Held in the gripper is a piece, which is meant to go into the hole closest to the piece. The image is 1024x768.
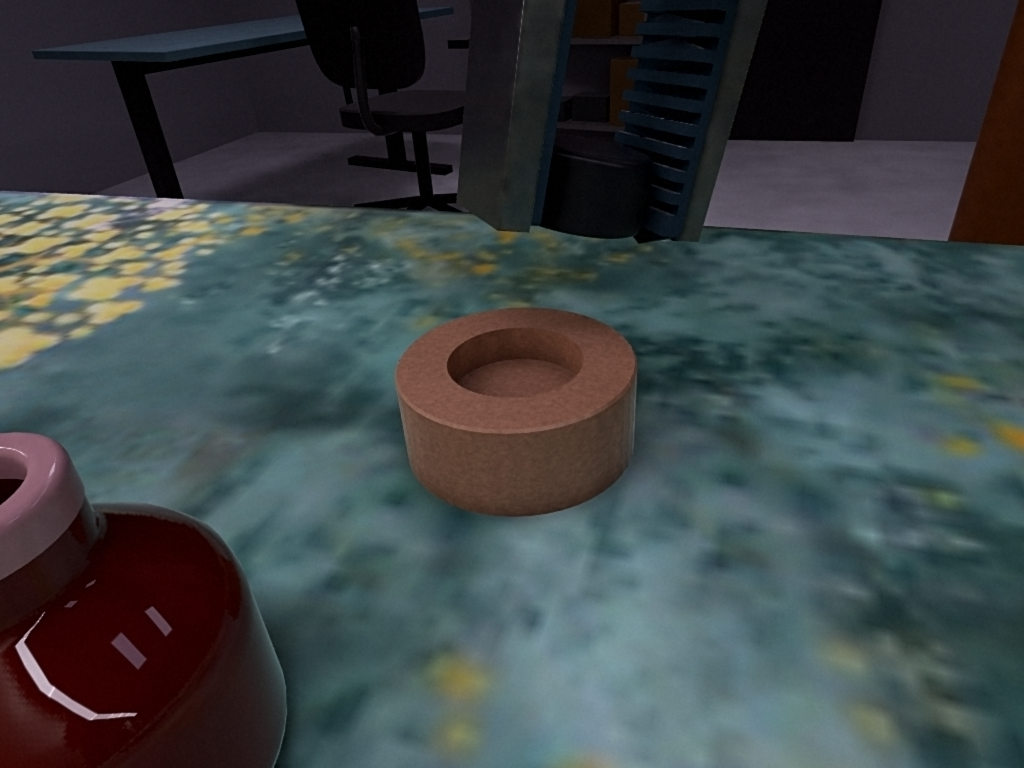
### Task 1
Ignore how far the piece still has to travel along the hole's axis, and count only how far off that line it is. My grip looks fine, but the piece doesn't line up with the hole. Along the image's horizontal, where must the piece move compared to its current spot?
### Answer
To the left of it.
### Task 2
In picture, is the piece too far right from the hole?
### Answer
Yes
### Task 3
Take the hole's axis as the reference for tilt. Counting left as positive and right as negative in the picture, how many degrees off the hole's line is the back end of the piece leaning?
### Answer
-13°
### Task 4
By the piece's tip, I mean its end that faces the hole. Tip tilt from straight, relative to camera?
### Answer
5° toward the camera.
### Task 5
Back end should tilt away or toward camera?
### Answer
toward
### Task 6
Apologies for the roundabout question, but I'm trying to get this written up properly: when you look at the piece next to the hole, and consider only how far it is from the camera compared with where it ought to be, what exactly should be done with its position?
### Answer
Move it closer to the camera
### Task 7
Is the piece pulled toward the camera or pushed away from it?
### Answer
pushed
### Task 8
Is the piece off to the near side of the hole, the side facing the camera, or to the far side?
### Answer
far
